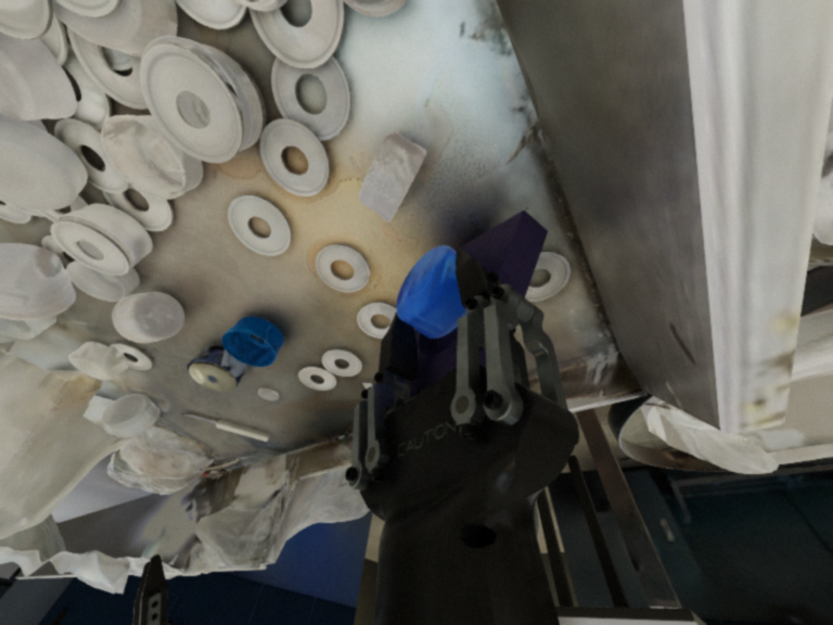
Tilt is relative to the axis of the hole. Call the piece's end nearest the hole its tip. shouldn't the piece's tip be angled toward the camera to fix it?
yes

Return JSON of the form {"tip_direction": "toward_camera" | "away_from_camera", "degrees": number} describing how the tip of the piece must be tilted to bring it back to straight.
{"tip_direction": "toward_camera", "degrees": 8}

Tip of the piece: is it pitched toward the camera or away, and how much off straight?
Away, 8°

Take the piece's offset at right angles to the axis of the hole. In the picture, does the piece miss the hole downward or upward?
It misses upward in the picture.

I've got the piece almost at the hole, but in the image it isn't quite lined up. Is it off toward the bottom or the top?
top

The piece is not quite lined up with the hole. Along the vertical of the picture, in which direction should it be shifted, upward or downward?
Downward
